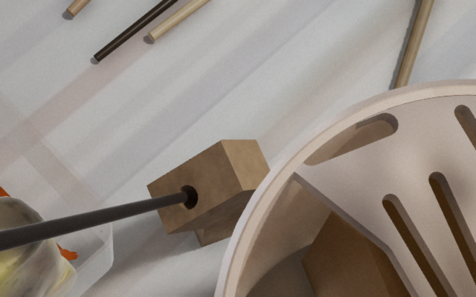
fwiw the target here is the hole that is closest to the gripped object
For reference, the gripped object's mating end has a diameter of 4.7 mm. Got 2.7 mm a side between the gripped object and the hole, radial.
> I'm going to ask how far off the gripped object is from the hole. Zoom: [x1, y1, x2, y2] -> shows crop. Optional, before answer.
[130, 140, 240, 250]
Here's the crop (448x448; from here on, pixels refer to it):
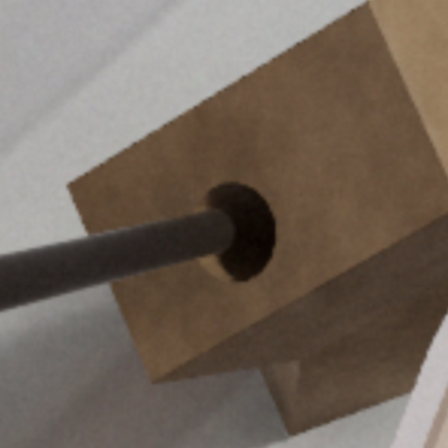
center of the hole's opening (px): (233, 232)
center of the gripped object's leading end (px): (217, 230)
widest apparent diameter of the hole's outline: 101 px
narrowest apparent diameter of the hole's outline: 84 px
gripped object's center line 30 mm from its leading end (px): (62, 268)
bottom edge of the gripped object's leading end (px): (220, 252)
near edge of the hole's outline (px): (276, 228)
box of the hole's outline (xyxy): [191, 182, 275, 282]
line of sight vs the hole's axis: 32.5°
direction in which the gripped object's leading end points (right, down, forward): [0.42, -0.07, 0.90]
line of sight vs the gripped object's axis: 29.1°
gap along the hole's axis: 8.3 mm
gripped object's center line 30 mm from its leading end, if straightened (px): (41, 248)
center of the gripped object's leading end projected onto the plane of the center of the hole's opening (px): (261, 225)
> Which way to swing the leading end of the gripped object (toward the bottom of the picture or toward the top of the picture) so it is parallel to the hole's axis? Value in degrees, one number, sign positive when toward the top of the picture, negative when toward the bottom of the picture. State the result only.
-3.8
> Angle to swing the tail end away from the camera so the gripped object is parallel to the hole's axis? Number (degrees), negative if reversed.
+3.9
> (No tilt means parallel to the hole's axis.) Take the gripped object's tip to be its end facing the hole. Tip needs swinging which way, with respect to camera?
Toward the camera.
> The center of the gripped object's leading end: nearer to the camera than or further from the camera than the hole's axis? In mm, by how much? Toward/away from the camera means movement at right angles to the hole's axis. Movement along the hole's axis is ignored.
nearer, 3.4 mm
